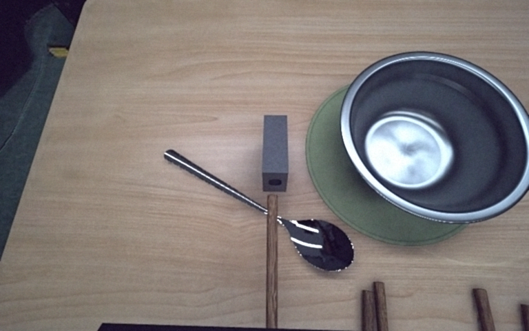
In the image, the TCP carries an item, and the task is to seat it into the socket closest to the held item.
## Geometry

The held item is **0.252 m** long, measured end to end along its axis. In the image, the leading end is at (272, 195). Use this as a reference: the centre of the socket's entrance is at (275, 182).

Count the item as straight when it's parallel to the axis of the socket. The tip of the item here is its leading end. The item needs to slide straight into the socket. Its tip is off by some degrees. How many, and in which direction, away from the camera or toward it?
6 degrees, toward the camera.

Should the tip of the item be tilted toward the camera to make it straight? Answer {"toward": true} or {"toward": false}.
{"toward": false}

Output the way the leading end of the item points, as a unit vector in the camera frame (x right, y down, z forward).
[0.02, -0.89, 0.45]

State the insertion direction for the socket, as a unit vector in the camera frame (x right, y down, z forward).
[0.03, -0.84, 0.54]

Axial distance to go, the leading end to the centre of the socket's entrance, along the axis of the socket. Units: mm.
10.5 mm

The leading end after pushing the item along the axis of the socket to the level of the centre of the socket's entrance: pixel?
(272, 182)

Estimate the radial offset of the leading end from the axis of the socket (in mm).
1.7
